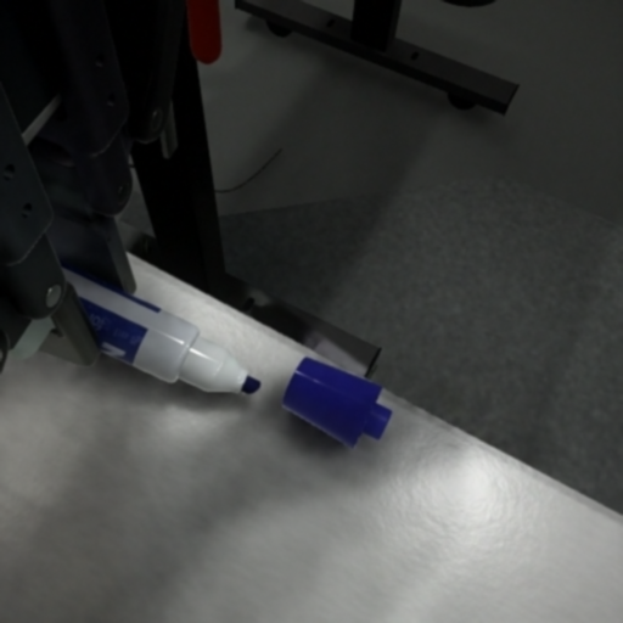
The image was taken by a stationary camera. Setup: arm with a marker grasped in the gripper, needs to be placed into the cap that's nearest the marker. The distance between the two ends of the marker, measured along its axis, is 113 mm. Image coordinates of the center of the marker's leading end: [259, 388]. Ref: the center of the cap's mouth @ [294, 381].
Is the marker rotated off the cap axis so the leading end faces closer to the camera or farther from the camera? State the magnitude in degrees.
farther, 16°
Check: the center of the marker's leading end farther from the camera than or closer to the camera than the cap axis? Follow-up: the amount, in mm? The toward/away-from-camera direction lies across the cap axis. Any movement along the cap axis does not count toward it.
Unclear from this view: probably between 7.0 mm closer and 3.0 mm farther. A closer look or another angle would help.
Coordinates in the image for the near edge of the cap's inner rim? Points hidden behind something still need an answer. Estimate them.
[291, 379]
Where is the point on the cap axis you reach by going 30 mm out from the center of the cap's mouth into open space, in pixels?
[202, 336]
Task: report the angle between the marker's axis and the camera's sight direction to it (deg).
85°
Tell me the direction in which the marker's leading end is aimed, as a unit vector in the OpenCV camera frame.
[0.89, 0.44, 0.10]
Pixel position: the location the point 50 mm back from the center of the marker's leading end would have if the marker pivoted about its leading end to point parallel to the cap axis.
[110, 313]
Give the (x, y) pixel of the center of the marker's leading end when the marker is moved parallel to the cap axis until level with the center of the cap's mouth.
[284, 400]
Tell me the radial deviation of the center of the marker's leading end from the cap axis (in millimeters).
6.2 mm
